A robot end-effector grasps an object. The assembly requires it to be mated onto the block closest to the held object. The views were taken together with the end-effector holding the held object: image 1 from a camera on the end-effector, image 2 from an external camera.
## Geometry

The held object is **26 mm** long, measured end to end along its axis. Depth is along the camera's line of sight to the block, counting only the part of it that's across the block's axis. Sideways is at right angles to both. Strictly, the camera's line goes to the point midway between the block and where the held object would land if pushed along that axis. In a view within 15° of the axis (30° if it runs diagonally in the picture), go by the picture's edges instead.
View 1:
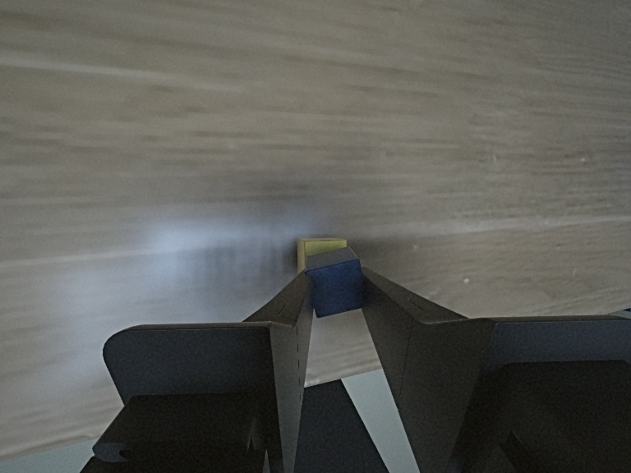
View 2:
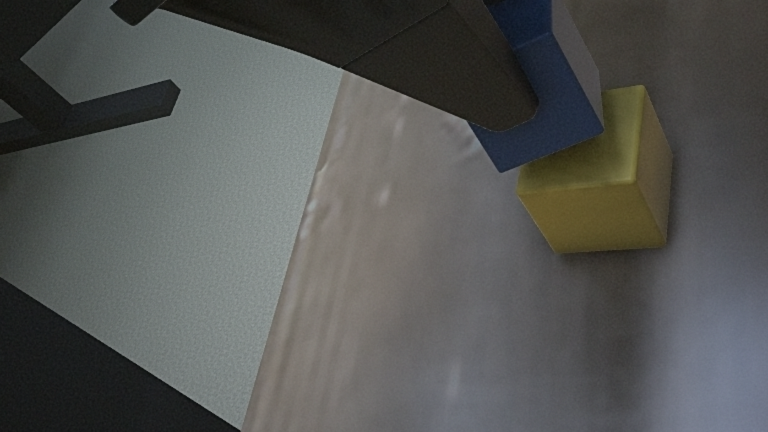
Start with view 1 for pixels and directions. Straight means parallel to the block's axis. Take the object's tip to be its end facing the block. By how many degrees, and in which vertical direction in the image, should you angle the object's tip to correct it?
14° down

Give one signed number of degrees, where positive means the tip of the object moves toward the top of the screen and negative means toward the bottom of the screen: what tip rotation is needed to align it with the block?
-14

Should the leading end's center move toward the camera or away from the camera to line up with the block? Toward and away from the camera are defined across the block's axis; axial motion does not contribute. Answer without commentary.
toward

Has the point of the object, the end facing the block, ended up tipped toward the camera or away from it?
Away from it

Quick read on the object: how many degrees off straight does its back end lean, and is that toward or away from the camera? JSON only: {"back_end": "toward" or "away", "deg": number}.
{"back_end": "toward", "deg": 7}

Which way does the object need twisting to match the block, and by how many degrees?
Clockwise, 14°

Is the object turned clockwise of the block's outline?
No.
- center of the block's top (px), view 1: [326, 262]
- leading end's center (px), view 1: [332, 270]
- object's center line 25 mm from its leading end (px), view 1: [337, 288]
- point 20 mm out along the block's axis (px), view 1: [337, 267]
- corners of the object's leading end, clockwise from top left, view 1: [305, 256], [349, 245], [357, 284], [315, 294]
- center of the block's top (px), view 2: [579, 137]
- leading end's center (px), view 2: [550, 122]
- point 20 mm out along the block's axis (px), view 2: [548, 79]
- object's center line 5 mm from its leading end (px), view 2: [540, 104]
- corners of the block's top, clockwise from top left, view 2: [530, 99], [645, 81], [635, 181], [513, 193]
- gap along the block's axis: 7.7 mm
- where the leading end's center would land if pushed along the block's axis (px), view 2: [562, 143]
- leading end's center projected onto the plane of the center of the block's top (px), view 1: [328, 268]

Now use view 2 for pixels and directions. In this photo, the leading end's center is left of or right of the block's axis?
left

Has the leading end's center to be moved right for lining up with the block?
yes
